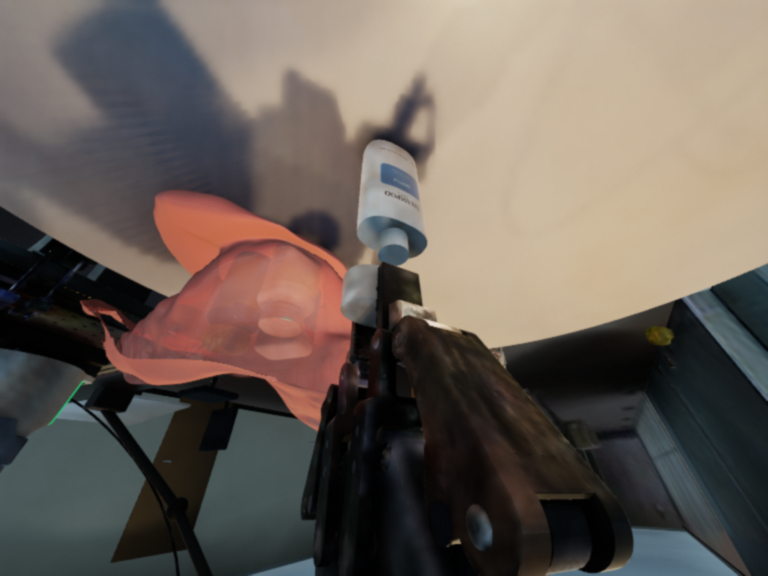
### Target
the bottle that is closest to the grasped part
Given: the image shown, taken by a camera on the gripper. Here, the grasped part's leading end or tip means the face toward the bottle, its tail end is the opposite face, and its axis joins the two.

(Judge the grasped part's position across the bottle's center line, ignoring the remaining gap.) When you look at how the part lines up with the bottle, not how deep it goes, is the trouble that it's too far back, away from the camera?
Yes
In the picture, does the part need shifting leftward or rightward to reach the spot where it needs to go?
It needs shifting rightward.
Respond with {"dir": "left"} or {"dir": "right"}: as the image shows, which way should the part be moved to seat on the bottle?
{"dir": "right"}
